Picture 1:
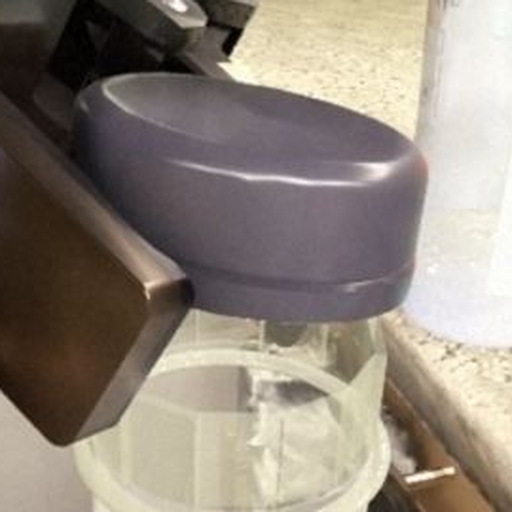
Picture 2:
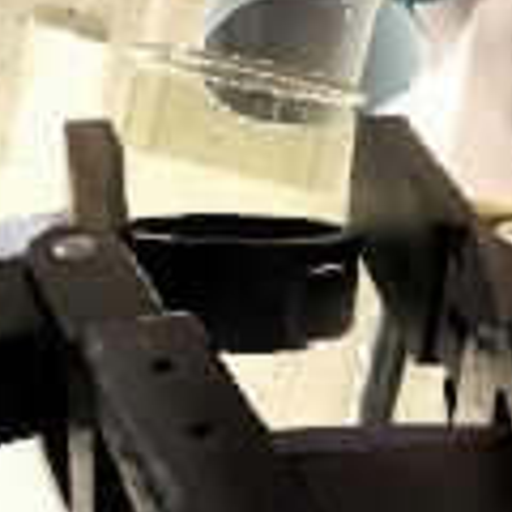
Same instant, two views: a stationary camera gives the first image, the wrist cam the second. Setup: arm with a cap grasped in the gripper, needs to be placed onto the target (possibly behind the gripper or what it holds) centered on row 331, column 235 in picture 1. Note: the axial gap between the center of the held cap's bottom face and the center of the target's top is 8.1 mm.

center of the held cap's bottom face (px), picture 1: (233, 252)
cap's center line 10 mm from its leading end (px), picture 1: (248, 167)
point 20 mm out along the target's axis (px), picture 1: (241, 171)
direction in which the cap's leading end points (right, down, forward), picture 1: [-0.19, 0.90, 0.39]
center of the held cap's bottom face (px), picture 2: (231, 226)
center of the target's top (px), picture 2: (221, 170)
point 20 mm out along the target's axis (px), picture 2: (193, 294)
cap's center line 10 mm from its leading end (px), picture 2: (230, 290)
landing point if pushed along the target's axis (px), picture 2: (243, 175)
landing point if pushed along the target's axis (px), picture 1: (231, 313)

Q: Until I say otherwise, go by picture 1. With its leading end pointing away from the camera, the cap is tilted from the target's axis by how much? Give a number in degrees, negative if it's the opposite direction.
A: -10.2

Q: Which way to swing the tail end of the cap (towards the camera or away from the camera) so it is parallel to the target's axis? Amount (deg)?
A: 10.2 degrees towards

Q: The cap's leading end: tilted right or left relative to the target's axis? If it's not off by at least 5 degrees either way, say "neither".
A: left

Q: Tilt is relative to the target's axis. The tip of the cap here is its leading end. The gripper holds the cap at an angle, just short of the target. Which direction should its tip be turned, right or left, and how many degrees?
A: Right, 7.4 degrees

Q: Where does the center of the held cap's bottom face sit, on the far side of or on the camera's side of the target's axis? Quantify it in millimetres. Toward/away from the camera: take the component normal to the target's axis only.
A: 3.9 mm to the far side

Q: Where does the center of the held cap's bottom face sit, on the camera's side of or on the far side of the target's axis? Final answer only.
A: far side

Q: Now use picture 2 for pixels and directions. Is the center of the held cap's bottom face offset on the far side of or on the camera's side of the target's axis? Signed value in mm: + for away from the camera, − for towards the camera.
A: -2.0

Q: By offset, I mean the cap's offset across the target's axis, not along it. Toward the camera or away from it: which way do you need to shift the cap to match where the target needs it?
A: Away
